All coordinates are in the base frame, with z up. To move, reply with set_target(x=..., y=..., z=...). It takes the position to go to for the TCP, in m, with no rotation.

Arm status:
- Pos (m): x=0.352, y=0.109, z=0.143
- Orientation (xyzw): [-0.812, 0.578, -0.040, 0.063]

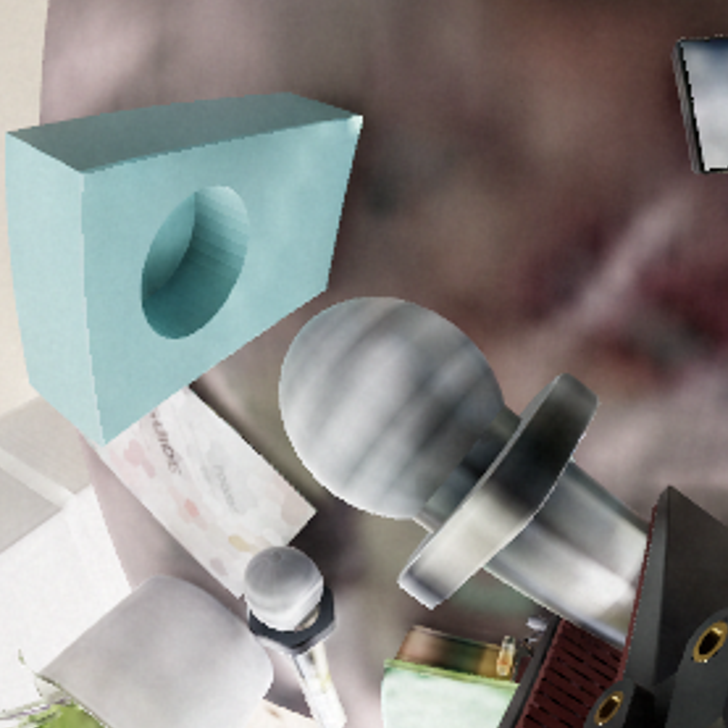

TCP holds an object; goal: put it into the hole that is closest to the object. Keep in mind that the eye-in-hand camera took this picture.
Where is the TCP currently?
x=0.352, y=0.109, z=0.143
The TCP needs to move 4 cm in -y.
set_target(x=0.352, y=0.069, z=0.143)
